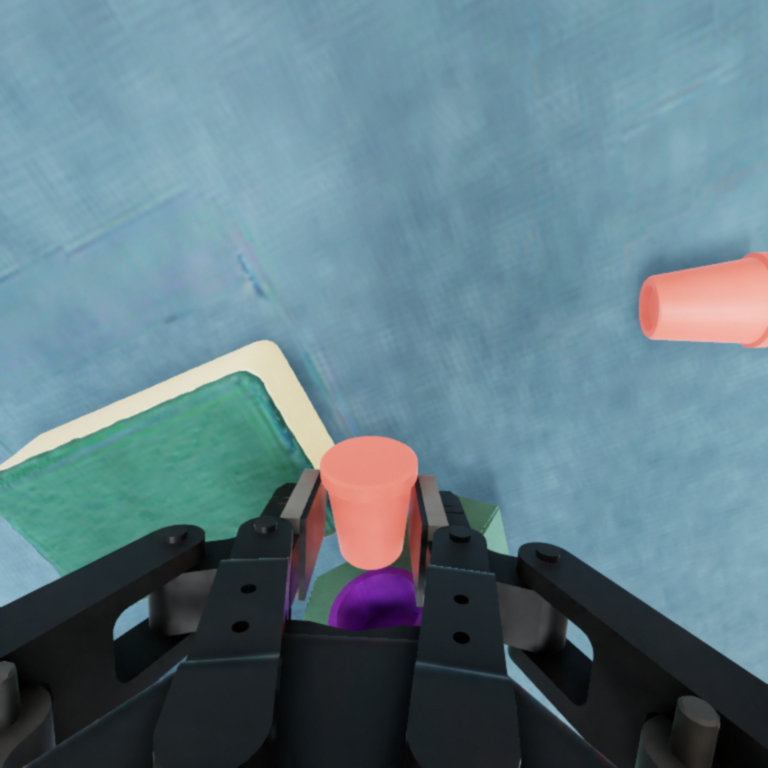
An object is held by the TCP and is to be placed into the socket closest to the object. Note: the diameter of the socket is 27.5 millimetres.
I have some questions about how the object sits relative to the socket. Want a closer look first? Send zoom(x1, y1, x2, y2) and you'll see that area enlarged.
zoom(220, 400, 500, 680)
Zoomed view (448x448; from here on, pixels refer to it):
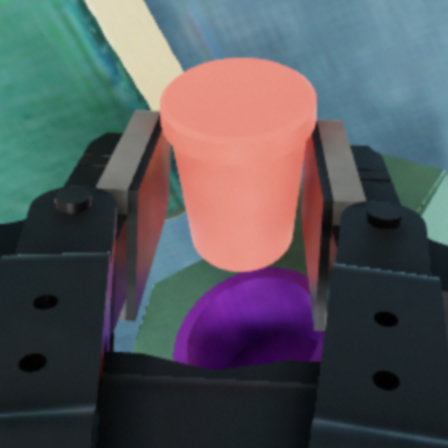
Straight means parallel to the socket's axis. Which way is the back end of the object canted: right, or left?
It's canted right.
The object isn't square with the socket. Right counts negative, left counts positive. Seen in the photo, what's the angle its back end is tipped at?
-14°
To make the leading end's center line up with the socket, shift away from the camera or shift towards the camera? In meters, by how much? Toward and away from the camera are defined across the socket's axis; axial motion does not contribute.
0.0107 m towards
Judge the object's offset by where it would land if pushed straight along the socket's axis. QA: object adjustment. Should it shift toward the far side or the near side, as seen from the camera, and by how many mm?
Near side, 10.7 mm
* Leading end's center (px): (242, 236)
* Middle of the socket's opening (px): (253, 334)
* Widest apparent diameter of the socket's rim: 142 px
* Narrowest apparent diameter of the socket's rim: 112 px
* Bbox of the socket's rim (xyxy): [186, 277, 320, 399]
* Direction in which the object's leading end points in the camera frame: [0.01, 0.92, 0.40]
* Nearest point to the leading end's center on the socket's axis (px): (233, 283)
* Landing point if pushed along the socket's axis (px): (260, 285)
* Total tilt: 15°
